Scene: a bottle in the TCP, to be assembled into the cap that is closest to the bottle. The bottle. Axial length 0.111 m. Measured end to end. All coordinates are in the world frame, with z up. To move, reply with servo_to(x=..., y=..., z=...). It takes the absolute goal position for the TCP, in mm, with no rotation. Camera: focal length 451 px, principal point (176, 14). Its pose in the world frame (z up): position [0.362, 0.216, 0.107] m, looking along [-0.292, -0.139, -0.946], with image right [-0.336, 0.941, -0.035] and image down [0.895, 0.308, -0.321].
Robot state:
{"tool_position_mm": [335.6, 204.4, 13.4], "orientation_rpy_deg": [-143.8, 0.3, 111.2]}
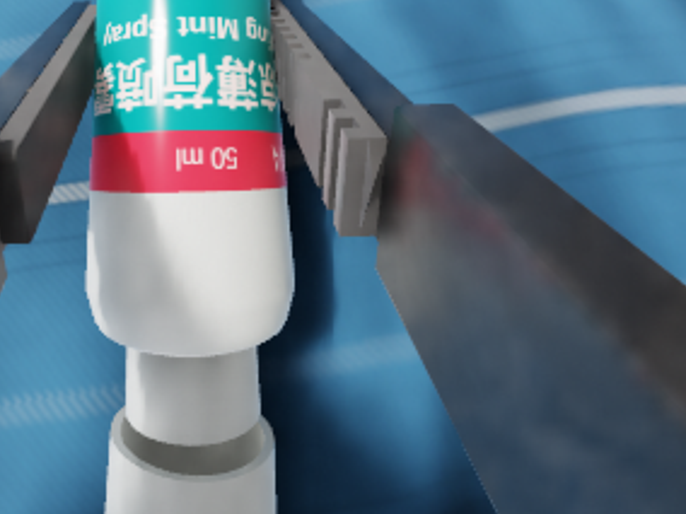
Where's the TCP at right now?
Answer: [335.6, 204.4, 13.4]

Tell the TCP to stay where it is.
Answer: servo_to(x=335.6, y=204.4, z=13.4)
